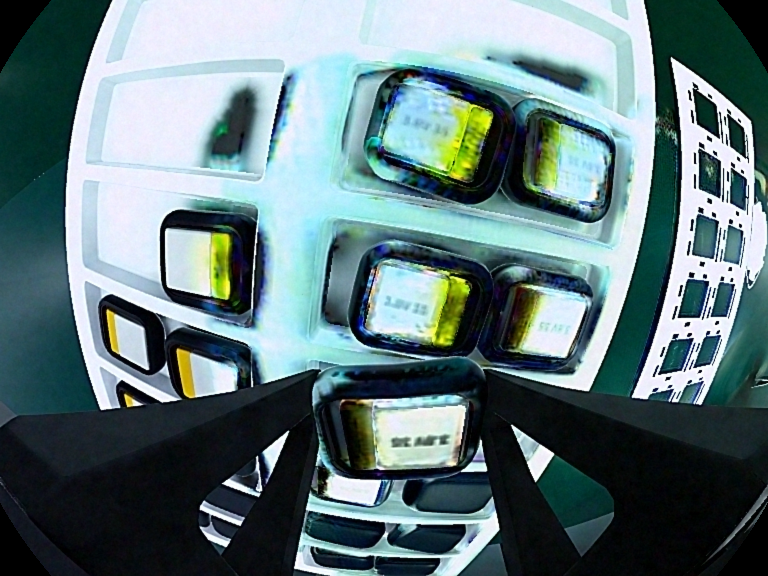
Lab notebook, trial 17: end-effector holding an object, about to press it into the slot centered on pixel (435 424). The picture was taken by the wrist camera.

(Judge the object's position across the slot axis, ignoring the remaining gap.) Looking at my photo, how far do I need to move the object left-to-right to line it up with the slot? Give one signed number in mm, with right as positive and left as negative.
+13.0 mm

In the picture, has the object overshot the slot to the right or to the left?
It has overshot to the left.

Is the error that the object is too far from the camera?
No

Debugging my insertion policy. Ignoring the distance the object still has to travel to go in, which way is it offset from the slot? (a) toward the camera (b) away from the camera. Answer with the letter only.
a

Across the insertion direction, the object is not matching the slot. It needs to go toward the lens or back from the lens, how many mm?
Back from the lens, 32.7 mm.
